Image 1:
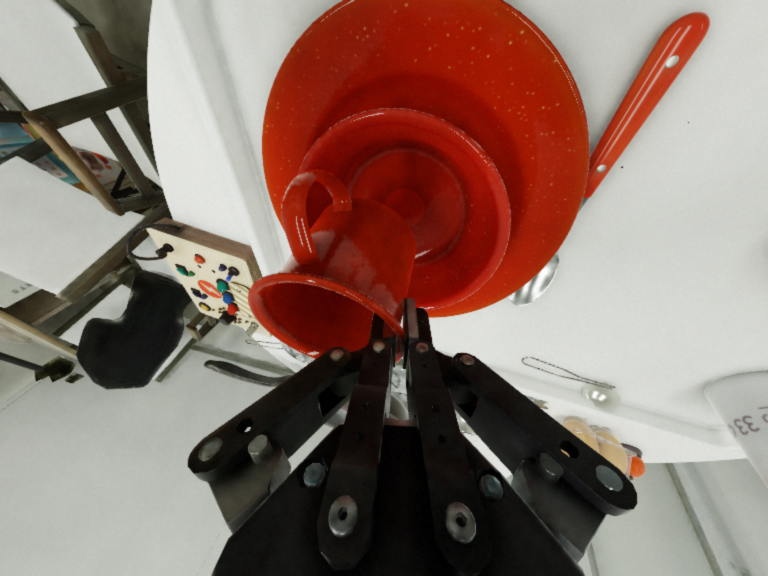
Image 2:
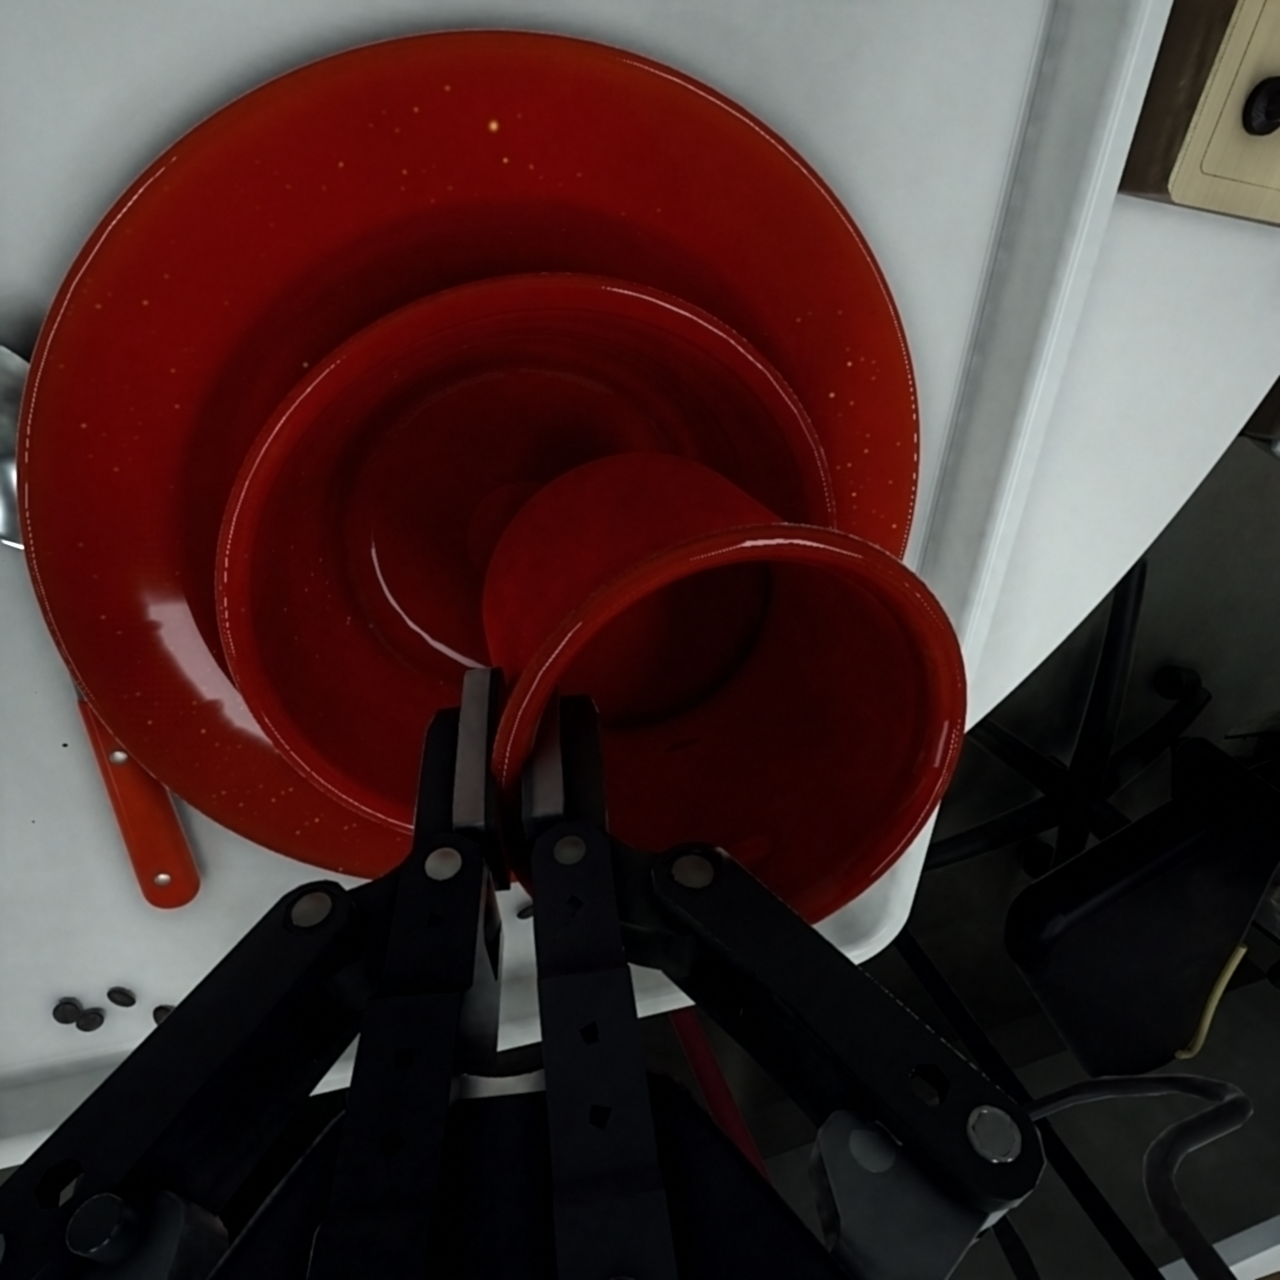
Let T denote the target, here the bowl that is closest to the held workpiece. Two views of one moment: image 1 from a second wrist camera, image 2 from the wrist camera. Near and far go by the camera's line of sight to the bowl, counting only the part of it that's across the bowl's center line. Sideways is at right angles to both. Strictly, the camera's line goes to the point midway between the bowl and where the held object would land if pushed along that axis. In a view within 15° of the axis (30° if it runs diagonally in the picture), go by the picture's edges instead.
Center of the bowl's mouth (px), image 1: x=391, y=241
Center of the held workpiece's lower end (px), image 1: x=366, y=244
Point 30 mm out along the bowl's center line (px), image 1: x=380, y=264
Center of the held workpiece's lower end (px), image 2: x=632, y=599
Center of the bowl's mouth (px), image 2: x=559, y=608
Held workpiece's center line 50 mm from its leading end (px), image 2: x=691, y=687
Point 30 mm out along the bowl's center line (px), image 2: x=587, y=665
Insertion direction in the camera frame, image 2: [-0.30, -0.48, 0.82]
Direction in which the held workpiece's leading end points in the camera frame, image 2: [-0.26, -0.42, 0.87]
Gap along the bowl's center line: 5.9 mm
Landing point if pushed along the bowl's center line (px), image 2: x=626, y=589
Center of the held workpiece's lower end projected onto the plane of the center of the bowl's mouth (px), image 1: x=368, y=240
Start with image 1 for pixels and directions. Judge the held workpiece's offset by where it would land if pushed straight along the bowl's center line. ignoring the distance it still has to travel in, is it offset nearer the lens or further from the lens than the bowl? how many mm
further from the lens, 9.6 mm
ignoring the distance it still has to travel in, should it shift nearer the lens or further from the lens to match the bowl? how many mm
nearer the lens, 9.6 mm
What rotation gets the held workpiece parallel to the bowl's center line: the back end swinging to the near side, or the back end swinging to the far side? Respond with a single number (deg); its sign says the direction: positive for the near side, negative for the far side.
3
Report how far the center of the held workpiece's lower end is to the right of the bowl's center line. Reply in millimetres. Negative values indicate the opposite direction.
-16.1
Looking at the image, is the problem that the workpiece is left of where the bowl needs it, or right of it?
It's left of it.
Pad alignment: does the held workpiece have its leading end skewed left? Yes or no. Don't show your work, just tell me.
No
